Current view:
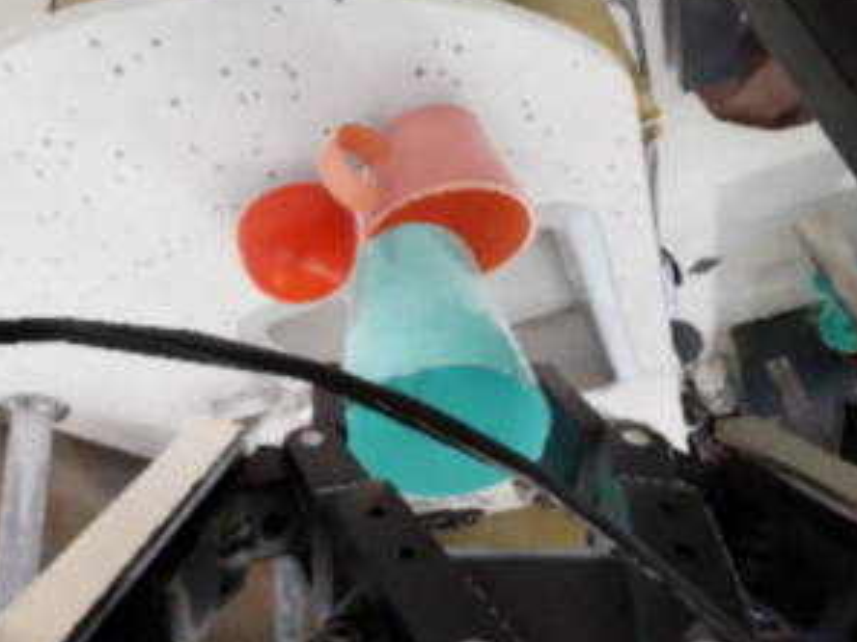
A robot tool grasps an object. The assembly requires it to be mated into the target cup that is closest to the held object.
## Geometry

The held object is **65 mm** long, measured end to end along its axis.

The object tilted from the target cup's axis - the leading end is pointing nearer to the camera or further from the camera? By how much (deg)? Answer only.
20.9° further

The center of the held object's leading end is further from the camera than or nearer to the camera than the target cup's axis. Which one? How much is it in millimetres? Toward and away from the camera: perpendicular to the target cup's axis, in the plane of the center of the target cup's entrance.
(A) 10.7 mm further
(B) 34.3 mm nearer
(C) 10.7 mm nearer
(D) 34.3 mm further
C

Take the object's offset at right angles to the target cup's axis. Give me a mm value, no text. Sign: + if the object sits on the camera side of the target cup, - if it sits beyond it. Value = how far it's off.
10.7

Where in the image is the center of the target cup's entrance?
(447, 244)

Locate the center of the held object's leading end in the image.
(412, 272)

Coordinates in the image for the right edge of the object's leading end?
(473, 259)

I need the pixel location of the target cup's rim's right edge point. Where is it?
(531, 225)

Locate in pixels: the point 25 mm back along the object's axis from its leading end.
(422, 325)

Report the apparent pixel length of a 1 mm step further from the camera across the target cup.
1.7

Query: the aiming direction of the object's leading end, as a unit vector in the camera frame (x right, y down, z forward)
[0.02, -0.65, 0.76]

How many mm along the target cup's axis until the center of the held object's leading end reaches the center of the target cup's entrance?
14.7 mm

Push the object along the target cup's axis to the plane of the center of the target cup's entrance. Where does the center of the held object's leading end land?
(405, 234)

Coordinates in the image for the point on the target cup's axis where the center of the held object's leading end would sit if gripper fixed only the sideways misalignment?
(455, 281)
